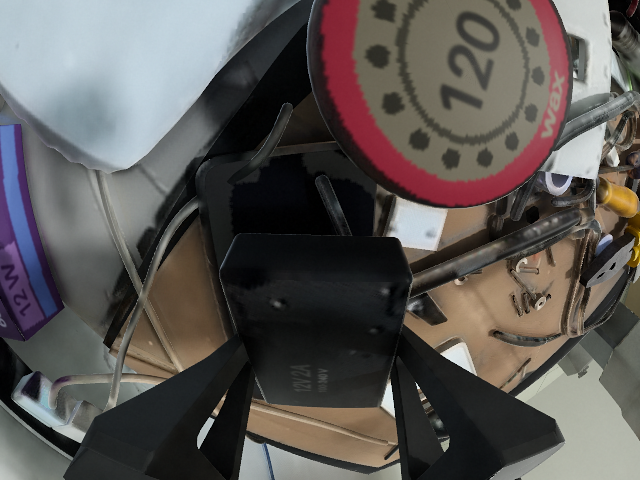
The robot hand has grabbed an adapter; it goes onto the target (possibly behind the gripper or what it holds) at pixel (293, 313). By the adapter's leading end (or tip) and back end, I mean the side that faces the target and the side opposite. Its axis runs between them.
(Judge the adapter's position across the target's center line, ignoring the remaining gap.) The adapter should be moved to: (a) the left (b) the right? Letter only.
a

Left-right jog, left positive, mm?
14.0 mm

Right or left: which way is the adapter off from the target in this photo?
It's off to the right.

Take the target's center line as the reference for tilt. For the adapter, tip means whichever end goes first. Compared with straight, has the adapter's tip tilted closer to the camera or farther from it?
Closer to the camera.

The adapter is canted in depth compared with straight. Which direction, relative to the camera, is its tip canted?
Toward the camera

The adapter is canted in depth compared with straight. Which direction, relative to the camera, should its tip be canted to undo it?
Away from the camera

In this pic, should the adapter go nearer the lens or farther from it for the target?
Farther

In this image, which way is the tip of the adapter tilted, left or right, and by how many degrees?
Right, 7 degrees

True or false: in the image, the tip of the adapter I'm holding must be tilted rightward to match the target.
False

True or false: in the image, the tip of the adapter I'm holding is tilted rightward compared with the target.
True
